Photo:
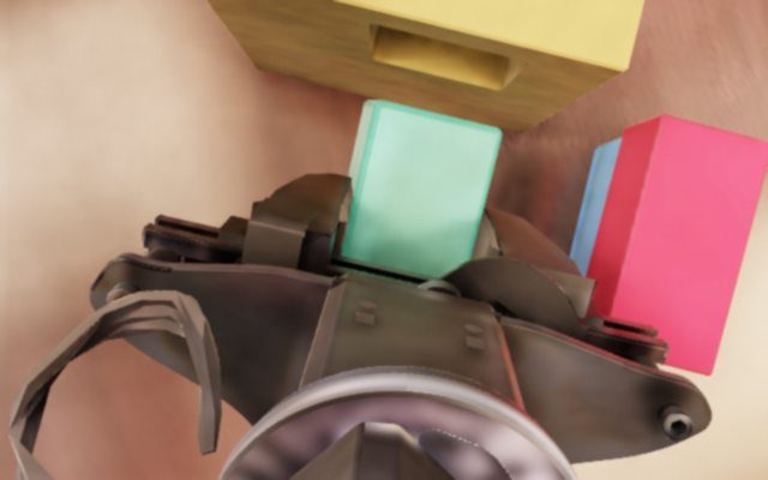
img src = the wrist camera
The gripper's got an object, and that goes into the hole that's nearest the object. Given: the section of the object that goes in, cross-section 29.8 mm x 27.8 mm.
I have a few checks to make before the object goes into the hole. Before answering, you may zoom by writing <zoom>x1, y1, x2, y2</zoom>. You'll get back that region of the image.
<zoom>350, 0, 690, 340</zoom>
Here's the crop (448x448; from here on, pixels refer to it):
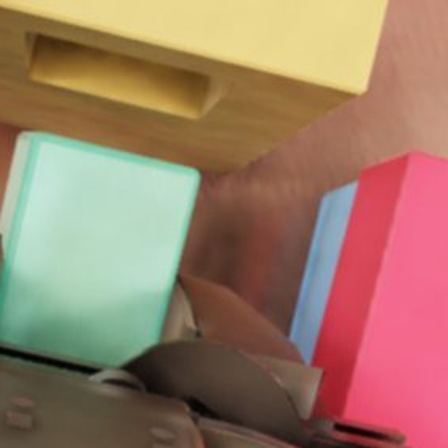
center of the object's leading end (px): (105, 148)
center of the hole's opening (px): (121, 79)
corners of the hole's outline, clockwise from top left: (24, 30), (236, 82), (199, 120), (25, 78)
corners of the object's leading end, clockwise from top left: (18, 128), (34, 129), (204, 170), (164, 163)
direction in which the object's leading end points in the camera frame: [0.23, -0.96, -0.17]
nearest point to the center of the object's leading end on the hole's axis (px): (106, 139)
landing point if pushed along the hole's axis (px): (119, 91)

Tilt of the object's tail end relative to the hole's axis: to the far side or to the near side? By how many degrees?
9° to the far side

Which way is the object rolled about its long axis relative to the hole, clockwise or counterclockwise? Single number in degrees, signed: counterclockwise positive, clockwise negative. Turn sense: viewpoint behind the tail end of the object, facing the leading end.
-8

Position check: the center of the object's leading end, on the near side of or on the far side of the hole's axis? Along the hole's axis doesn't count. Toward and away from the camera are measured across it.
far side

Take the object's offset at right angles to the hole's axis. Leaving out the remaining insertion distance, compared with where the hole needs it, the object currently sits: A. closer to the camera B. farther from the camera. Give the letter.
B

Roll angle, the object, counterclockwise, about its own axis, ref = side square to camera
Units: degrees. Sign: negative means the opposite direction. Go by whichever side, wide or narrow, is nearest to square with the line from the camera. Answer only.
-11

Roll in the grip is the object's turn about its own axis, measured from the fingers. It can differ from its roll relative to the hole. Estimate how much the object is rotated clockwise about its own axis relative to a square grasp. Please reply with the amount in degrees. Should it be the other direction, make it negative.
8
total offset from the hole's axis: 8.5 mm
